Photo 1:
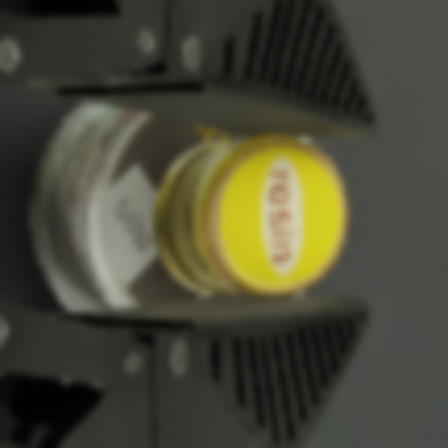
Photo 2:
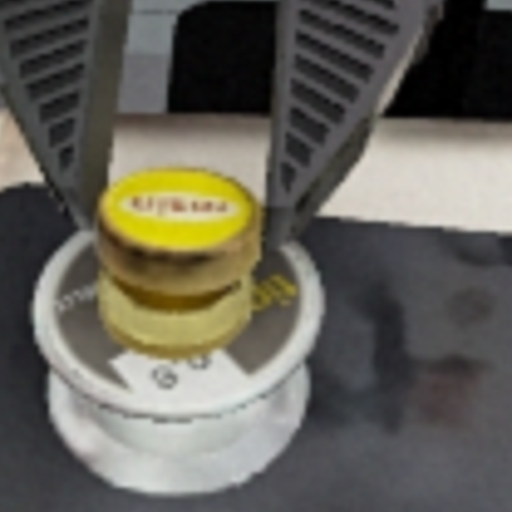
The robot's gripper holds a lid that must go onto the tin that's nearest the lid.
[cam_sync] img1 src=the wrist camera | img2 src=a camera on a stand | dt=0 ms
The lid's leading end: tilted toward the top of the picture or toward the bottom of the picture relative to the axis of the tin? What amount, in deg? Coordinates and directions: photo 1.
down, 1°
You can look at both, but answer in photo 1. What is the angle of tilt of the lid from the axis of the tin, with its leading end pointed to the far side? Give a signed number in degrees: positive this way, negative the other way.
10
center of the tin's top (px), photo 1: (246, 218)
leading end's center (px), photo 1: (263, 216)
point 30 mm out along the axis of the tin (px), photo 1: (339, 221)
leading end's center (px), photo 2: (178, 242)
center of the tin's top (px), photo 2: (175, 262)
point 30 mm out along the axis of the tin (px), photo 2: (175, 137)
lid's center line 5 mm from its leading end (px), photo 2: (179, 220)
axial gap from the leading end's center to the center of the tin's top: 6 mm
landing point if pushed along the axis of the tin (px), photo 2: (178, 264)
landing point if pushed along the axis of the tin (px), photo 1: (247, 215)
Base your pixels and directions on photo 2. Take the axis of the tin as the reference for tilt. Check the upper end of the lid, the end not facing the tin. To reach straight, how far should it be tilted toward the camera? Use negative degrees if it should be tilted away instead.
10°
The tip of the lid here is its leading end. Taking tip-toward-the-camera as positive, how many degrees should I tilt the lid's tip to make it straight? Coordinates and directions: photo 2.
-10 degrees
